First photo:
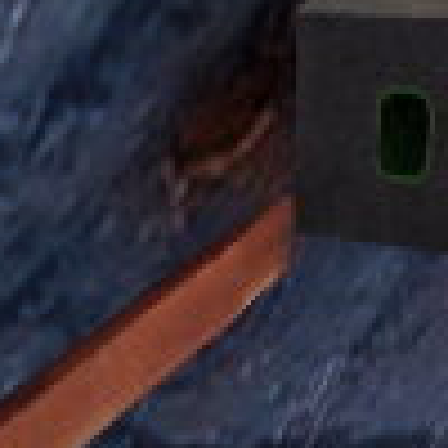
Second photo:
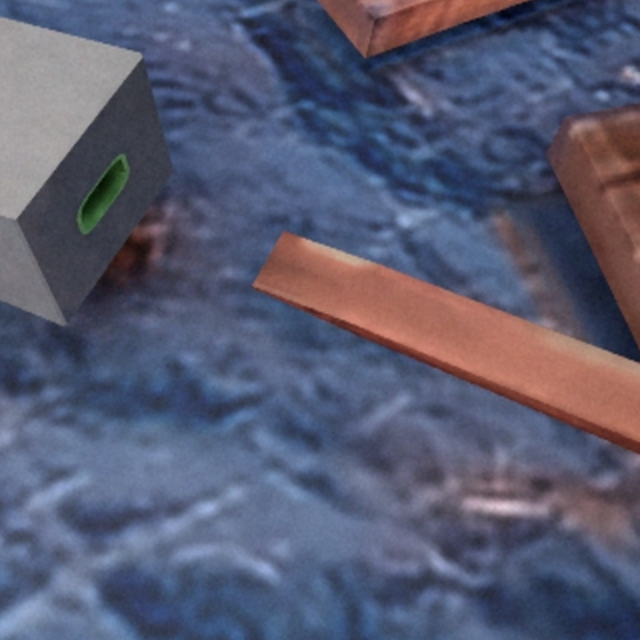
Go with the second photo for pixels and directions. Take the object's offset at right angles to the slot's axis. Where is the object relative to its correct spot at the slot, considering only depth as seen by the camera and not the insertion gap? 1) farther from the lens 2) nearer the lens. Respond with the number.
1
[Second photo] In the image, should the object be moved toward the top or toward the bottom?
Top
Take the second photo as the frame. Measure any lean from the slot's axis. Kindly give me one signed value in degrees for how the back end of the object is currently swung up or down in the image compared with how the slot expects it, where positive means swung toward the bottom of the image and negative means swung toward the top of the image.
+4°
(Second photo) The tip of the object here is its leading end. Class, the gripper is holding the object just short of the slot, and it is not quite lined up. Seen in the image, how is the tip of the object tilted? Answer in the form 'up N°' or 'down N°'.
up 4°
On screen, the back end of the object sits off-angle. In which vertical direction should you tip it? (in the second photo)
Up
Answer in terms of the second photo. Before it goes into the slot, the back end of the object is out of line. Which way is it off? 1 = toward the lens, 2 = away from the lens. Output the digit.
2
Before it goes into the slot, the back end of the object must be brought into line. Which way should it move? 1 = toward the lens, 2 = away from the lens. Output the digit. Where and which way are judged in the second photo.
1
